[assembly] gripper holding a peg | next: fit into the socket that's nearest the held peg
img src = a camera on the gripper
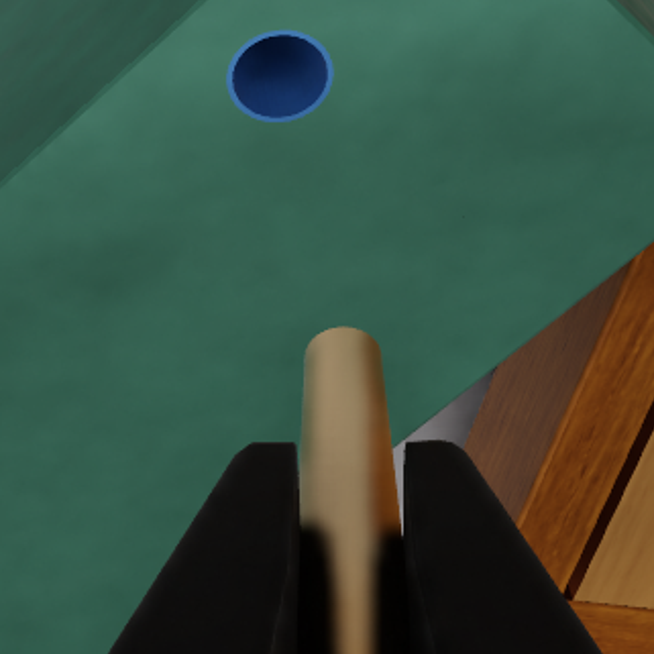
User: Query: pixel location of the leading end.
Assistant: x=343, y=358
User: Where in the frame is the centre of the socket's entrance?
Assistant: x=280, y=76
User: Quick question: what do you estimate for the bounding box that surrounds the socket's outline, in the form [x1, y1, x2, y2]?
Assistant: [232, 35, 327, 117]
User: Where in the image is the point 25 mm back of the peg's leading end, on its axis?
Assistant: x=352, y=634
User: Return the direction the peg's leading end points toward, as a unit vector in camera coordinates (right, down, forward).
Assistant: [-0.01, -0.51, 0.86]
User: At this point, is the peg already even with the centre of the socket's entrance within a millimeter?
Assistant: No
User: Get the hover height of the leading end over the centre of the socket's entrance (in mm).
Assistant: 32.2 mm
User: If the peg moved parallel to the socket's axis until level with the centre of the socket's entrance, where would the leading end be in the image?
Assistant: x=281, y=101
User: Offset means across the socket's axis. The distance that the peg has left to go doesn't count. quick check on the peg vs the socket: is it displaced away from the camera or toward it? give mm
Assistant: away from the camera, 2.2 mm
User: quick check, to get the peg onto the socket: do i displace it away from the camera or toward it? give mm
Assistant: toward the camera, 2.2 mm
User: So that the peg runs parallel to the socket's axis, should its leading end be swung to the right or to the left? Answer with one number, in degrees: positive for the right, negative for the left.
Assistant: -7.0
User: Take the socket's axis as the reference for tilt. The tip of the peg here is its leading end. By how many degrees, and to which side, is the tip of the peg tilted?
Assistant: 7.0° to the right
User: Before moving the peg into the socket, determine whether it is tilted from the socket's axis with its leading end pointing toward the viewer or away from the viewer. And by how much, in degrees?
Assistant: Away, 3.7°
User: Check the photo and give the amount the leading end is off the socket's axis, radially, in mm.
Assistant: 2.3 mm
